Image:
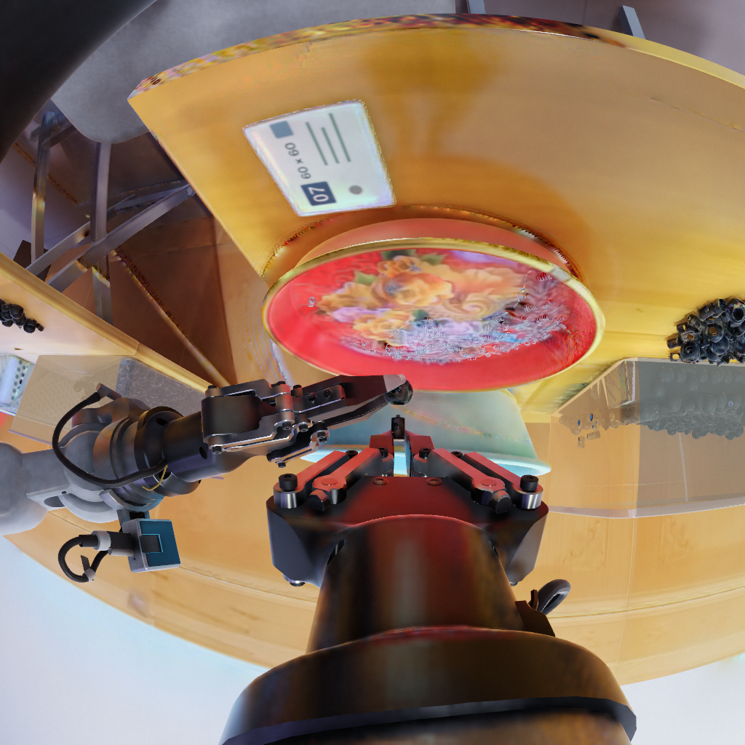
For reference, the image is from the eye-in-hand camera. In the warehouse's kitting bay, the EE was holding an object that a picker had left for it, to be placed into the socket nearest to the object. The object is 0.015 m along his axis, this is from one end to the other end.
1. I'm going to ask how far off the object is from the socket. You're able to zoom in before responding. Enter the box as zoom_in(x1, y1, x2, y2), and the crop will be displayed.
zoom_in(340, 370, 440, 470)
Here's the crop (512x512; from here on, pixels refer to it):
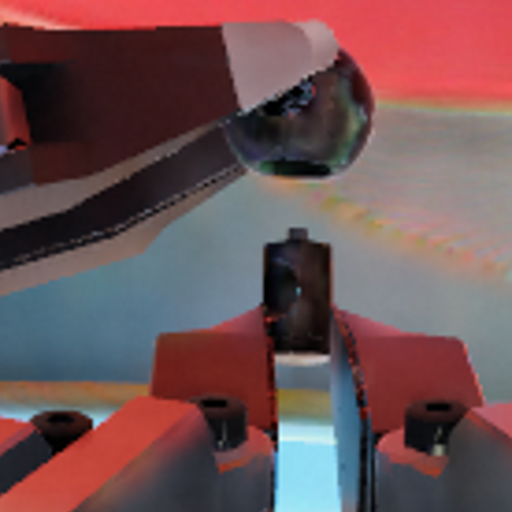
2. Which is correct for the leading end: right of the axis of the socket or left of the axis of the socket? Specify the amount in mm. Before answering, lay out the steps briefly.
Leading end at (297, 229), socket at (294, 168)
Gap along the axis ≈ 6.3 mm
Pushed straight in, it lands at (301, 177)
Its miss has a component of 8.0 px right
Scale that way ≈ 8.47 px/mm
Offset = 8.0 / 8.47 = 0.9 mm
=> right, 0.9 mm
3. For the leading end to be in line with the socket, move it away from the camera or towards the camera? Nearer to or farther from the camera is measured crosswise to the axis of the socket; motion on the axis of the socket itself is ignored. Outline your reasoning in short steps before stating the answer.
Leading end at (297, 229), socket at (294, 168)
Gap along the axis ≈ 6.3 mm
Pushed straight in, it lands at (301, 177)
Its miss has a component of 8.0 px away from the camera
Scale that way ≈ 1.93 px/mm
Offset = 8.0 / 1.93 = 4.1 mm
=> towards
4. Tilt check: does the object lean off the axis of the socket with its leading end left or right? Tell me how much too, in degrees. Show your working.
Leading end at (297, 229)
10 mm back along its center line: (297, 313)
If it were straight, that would be at (291, 313)
The difference has a component of 5.7 px right
At about 8.53 px/mm, that's 5.7 / 8.53 = 0.7 mm
Its back end leans asin(0.7 / 10) = 4° that way, so its leading end points left
=> left, 4 degrees
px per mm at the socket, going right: 8.5
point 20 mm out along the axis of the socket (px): (281, 338)
